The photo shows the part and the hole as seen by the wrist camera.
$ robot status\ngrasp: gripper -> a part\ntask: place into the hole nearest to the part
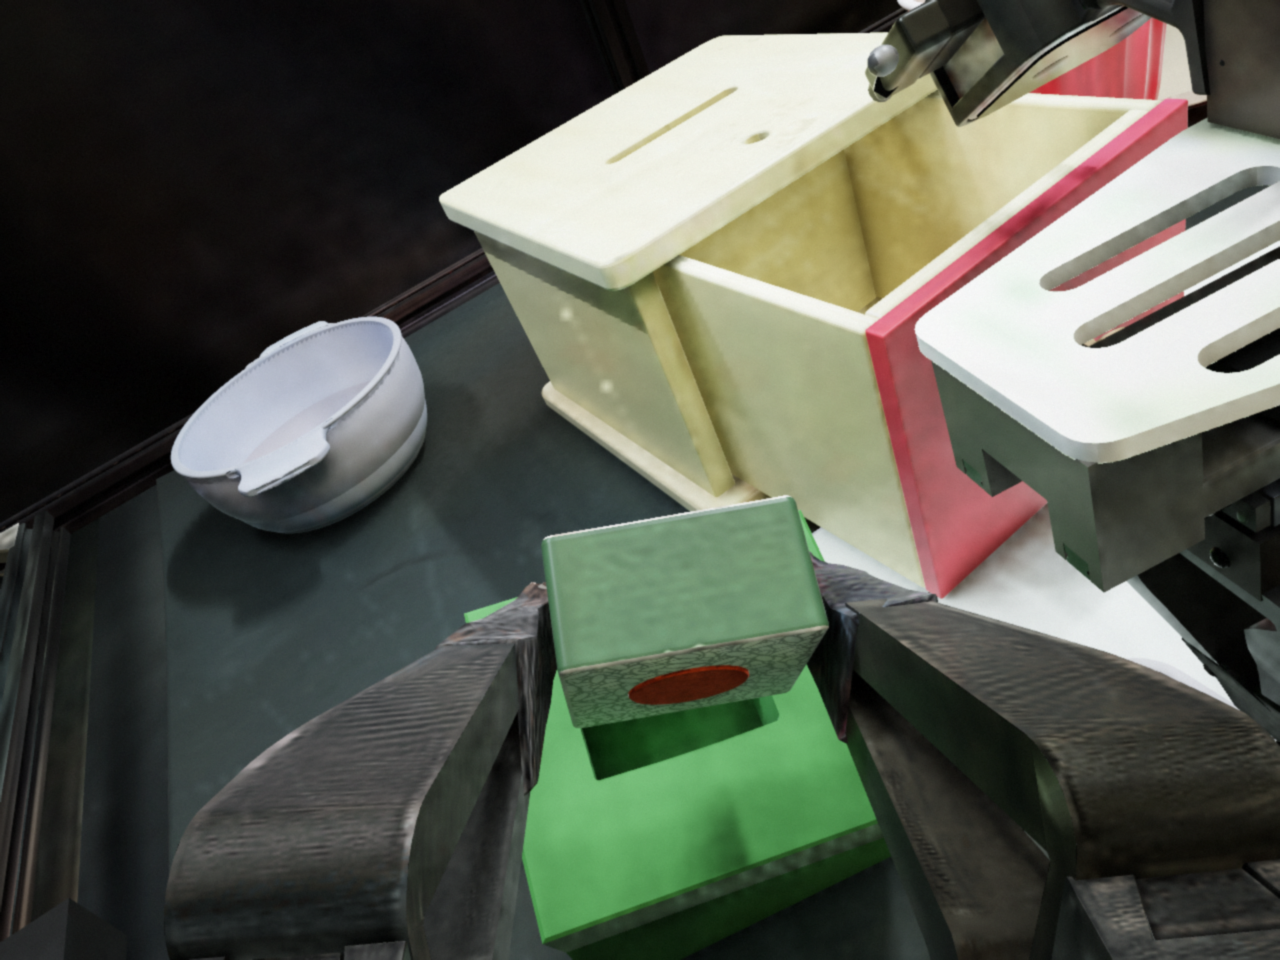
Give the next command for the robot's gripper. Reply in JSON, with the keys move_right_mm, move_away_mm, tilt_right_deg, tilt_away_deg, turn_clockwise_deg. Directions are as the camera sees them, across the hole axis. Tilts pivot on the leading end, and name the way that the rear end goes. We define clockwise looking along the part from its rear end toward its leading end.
{"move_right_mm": -0.1, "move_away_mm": 0.3, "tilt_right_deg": -1, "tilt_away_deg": 4, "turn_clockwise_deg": -8}
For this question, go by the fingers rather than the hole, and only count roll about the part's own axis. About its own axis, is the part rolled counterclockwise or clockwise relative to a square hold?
counterclockwise
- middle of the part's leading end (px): (671, 650)
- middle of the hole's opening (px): (671, 697)
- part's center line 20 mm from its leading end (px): (674, 616)
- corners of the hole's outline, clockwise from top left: (564, 674), (740, 617), (782, 720), (596, 783)
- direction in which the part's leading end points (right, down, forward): [0.01, 0.43, 0.90]
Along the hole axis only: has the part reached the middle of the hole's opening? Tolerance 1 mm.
no
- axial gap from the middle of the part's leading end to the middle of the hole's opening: 30 mm
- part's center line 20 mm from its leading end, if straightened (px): (671, 607)
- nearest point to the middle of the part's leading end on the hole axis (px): (670, 648)
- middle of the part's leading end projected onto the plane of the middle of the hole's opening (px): (672, 698)
